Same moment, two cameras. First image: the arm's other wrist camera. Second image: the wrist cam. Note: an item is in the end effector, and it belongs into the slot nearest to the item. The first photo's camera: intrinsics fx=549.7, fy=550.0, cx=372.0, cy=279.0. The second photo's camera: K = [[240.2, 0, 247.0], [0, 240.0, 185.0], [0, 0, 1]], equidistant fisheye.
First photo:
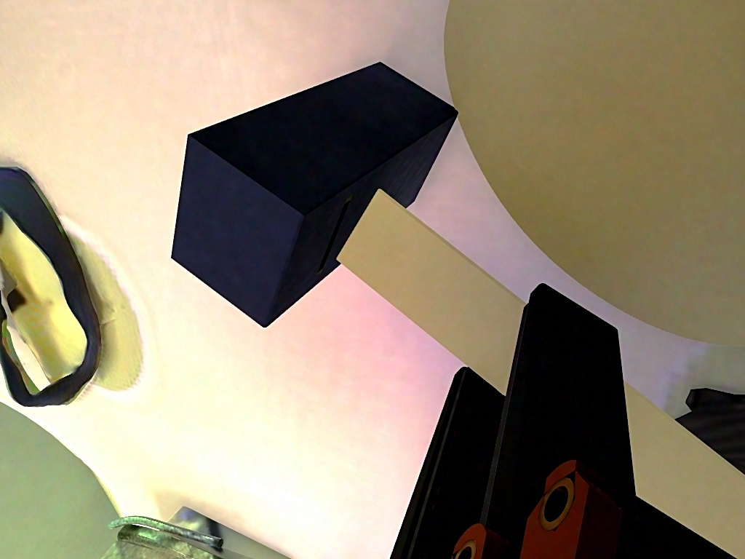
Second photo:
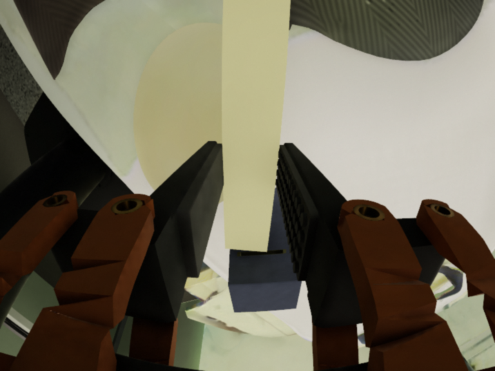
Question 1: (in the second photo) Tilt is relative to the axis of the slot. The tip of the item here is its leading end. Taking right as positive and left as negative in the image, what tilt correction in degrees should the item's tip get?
5°
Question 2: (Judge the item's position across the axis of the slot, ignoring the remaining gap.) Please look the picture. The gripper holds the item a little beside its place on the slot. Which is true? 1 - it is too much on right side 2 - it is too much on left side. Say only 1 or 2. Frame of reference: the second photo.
2
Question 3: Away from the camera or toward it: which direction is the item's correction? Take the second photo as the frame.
Away from the camera.
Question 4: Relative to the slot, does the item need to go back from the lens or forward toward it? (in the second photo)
Back from the lens, 1.3 mm.
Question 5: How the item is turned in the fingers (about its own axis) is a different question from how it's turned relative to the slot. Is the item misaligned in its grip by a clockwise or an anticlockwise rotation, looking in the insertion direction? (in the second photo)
Clockwise
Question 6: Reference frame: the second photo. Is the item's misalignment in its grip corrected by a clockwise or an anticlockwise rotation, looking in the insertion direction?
Anticlockwise
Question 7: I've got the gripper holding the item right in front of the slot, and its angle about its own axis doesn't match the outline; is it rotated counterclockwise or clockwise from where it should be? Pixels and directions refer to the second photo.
It's rotated 6° clockwise from where it should be.
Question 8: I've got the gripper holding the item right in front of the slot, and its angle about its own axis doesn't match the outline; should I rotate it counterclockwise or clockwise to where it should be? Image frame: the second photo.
Rotate it 6° counterclockwise.
